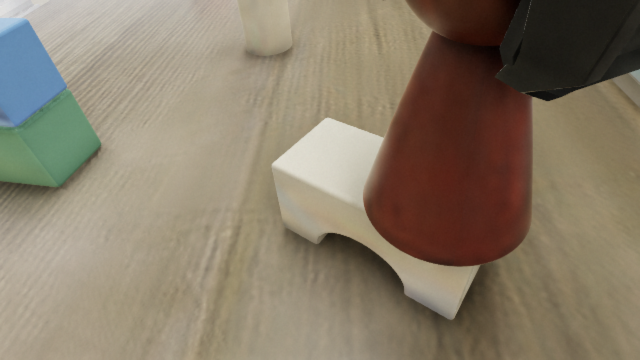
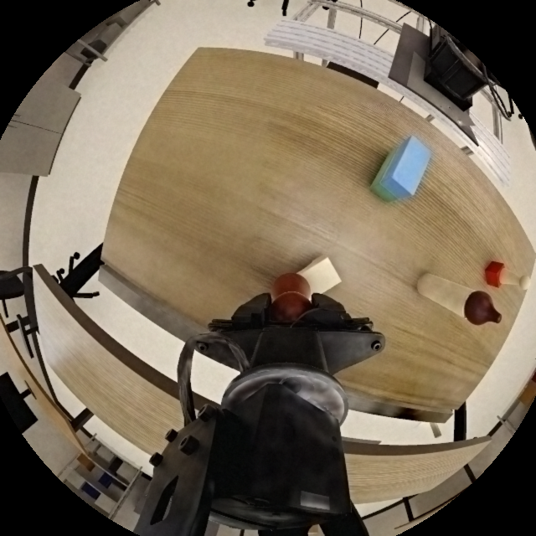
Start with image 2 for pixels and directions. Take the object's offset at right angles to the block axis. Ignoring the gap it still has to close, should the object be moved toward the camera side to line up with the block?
Yes
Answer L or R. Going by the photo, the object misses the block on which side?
L
